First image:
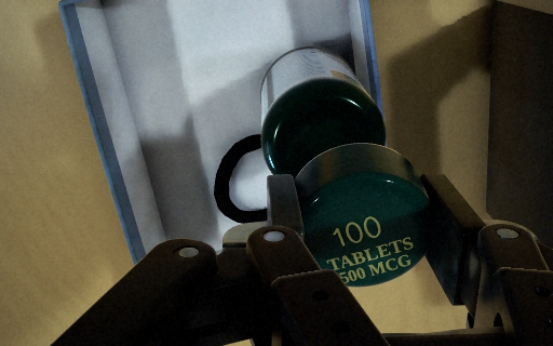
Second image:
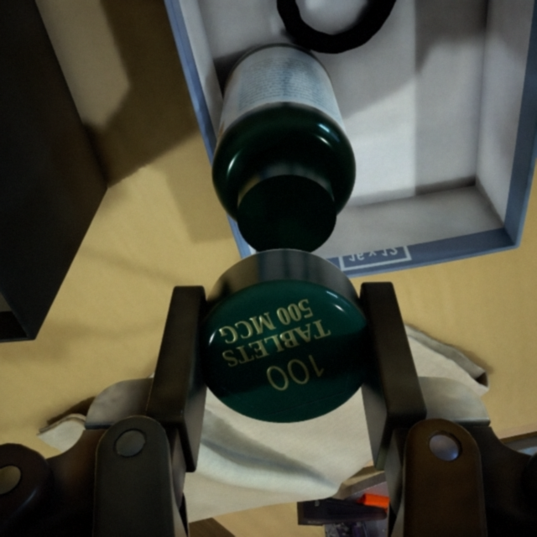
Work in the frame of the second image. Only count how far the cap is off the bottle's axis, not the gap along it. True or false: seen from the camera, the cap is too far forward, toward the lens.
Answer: False
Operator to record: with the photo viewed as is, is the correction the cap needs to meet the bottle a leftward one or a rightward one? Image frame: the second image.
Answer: Rightward
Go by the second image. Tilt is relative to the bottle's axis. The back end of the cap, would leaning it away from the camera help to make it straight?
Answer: Yes
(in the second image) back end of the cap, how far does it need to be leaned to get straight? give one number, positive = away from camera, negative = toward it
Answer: +11.2°
